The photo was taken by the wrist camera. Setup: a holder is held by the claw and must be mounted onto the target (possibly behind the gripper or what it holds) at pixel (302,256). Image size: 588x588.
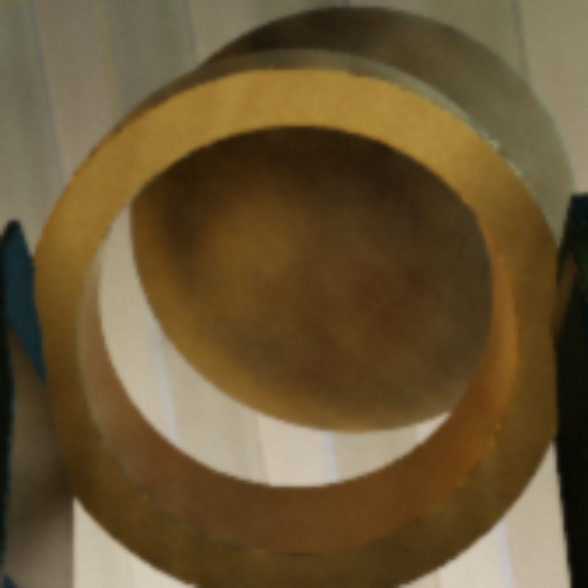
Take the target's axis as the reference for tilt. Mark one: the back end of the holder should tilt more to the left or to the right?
left
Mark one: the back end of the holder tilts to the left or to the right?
right
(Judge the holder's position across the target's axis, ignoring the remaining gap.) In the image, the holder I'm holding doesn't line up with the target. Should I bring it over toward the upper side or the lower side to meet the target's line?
upper
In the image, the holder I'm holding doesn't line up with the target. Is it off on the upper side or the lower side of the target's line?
lower
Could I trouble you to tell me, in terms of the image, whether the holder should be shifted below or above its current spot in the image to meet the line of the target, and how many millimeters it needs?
Above, 2.5 mm
